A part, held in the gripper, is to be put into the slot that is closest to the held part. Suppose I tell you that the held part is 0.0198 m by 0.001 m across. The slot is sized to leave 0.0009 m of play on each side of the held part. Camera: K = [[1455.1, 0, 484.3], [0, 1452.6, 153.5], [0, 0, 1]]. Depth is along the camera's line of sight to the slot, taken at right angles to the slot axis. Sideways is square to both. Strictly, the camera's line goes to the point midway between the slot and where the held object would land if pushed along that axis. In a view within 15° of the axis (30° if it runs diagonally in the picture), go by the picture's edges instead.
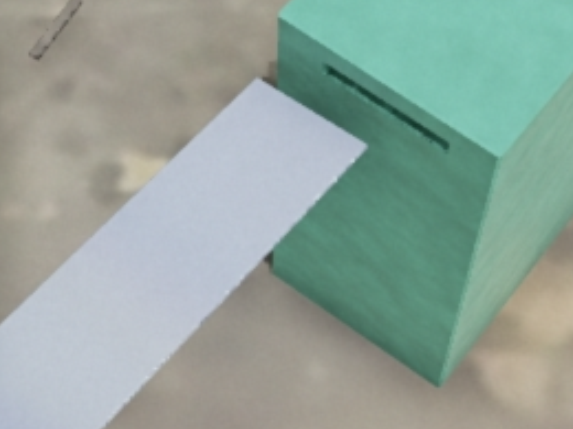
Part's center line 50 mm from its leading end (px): (56, 369)
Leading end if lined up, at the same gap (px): (365, 128)
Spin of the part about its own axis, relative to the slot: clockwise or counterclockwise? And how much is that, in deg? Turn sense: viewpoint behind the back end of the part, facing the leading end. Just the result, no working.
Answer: Counterclockwise, 5°
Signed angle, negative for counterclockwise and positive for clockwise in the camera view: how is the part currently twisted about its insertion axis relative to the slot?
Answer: -5°
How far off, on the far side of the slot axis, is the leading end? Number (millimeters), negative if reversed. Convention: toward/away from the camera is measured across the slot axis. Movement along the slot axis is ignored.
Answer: +7
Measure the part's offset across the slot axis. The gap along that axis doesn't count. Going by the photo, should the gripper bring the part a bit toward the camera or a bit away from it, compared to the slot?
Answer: A bit toward the camera, 7 mm.
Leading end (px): (311, 112)
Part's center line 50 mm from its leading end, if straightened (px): (61, 372)
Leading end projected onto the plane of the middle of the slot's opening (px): (330, 92)
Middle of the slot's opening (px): (384, 107)
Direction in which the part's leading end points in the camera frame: [0.57, -0.65, 0.50]
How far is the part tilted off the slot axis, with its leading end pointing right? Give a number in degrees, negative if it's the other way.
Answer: +1
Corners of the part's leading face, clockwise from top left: (257, 77), (366, 143), (366, 148), (258, 81)
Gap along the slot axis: 4 mm
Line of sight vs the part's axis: 63°
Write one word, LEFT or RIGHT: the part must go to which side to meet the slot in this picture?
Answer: RIGHT
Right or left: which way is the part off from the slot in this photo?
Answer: It's off to the left.
